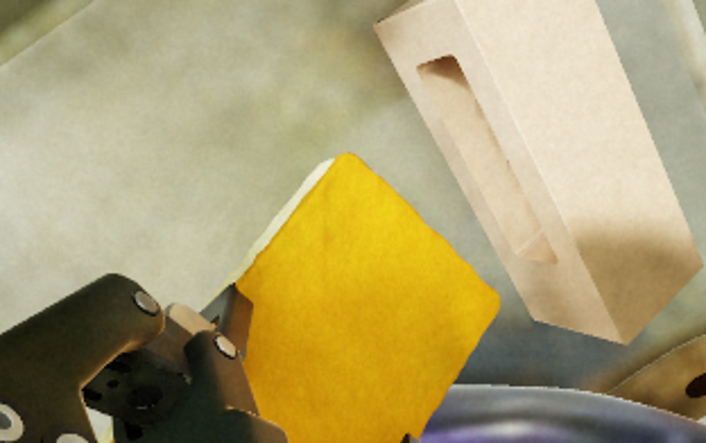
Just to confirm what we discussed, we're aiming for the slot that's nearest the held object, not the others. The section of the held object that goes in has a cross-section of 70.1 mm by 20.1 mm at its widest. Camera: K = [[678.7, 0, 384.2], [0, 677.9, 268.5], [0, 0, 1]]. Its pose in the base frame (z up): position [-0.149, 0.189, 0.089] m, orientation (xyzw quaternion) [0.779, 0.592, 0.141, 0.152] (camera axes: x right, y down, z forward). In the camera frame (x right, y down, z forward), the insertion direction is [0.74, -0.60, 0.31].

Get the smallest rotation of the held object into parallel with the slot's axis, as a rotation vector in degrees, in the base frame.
[9, -4, -11]
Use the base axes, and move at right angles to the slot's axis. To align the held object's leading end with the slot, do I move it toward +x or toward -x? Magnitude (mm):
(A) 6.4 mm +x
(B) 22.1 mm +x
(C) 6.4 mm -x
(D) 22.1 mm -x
C
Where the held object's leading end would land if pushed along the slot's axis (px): [477, 181]
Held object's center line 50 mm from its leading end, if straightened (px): [291, 332]
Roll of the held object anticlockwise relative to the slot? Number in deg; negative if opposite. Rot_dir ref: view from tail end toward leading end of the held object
4.5
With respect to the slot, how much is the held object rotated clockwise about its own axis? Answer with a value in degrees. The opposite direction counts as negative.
-4.5
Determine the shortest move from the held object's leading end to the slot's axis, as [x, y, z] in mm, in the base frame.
[-6.4, 3.4, 8.6]
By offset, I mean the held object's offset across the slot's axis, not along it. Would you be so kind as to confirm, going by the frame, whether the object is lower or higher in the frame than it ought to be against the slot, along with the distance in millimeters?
Lower, 1.3 mm
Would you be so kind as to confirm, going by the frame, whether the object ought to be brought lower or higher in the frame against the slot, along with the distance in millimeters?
Higher, 1.3 mm
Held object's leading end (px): [418, 228]
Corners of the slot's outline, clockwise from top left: [413, 65], [453, 53], [561, 264], [516, 257]
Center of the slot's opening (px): [488, 166]
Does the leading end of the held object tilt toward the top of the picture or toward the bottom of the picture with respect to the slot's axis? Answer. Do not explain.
Up
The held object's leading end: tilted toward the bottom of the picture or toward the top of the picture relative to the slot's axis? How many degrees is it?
Up, 14.2°
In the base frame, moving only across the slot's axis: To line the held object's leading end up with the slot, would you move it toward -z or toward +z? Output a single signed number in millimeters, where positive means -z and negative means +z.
-8.6
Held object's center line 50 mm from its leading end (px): [324, 361]
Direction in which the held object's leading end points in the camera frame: [0.55, -0.77, 0.33]
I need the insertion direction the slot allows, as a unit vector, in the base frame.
[-0.22, 0.84, -0.50]
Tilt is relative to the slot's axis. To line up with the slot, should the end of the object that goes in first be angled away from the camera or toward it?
toward
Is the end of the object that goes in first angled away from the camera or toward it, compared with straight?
away
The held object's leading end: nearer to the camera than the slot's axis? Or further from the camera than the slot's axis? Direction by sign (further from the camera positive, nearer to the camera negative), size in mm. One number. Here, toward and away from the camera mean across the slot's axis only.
11.2
